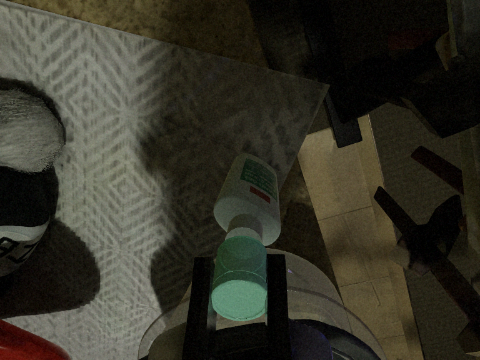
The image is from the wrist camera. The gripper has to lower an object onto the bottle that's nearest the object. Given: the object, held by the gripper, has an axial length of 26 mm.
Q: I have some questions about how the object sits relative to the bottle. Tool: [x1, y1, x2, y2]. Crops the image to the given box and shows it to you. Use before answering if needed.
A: [180, 180, 310, 310]
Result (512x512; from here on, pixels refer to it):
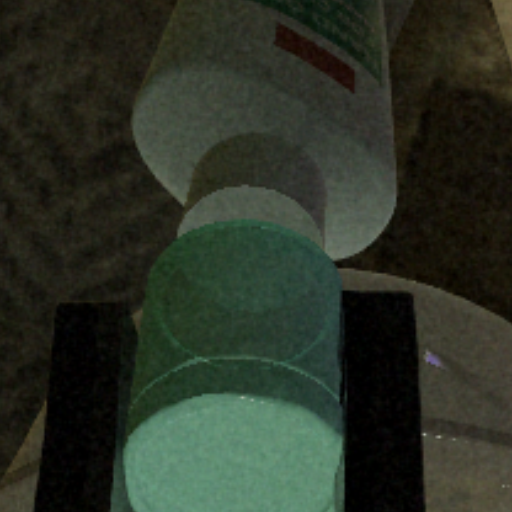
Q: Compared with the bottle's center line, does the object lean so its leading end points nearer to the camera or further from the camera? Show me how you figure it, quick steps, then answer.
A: If it were straight, the object would be seen about 36° from end-on
It's seen about 42° from end-on
Its rear end leans 42 - 36 = 6° further from the camera, so its leading end points nearer to the camera
So: nearer
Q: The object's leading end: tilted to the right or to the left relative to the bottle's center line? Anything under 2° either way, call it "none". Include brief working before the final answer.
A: Leading end at (245, 295)
20 mm back along its center line: (239, 434)
If it were straight, that would be at (227, 417)
The difference has a component of 14.7 px to the right
At about 10.18 px/mm, that's 14.7 / 10.18 = 1.4 mm
Its rear end leans asin(1.4 / 20) = 4° that way, so its leading end points to the left
So: left
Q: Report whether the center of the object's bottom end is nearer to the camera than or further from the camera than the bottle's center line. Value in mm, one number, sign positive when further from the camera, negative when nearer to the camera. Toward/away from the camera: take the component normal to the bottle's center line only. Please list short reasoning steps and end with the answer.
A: Leading end at (245, 295), bottle at (249, 250)
Gap along the axis ≈ 6.4 mm
Pushed straight on, it lands at (249, 263)
Its miss has a component of 12.8 px further from the camera
Scale that way ≈ 7.13 px/mm
Offset = 12.8 / 7.13 = 1.8 mm
So: 1.8
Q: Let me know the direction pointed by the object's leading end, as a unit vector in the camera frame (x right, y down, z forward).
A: [0.03, -0.46, 0.89]
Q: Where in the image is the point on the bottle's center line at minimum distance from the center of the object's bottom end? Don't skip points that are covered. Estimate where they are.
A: (244, 281)
